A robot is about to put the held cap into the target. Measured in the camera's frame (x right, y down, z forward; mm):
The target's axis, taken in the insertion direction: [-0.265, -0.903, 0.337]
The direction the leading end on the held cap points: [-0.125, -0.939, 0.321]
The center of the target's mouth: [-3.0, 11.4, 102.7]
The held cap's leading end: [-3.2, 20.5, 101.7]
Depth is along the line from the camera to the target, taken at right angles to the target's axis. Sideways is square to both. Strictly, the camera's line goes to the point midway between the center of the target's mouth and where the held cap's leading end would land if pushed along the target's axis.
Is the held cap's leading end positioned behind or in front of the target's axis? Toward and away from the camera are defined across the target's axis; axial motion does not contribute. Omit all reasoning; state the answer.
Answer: Behind
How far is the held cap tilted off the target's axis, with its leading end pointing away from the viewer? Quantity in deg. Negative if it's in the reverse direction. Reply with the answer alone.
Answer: -1
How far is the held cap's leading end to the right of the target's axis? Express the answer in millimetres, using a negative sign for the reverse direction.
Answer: -3
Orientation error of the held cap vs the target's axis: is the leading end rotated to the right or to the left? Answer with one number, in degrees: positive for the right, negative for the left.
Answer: 8
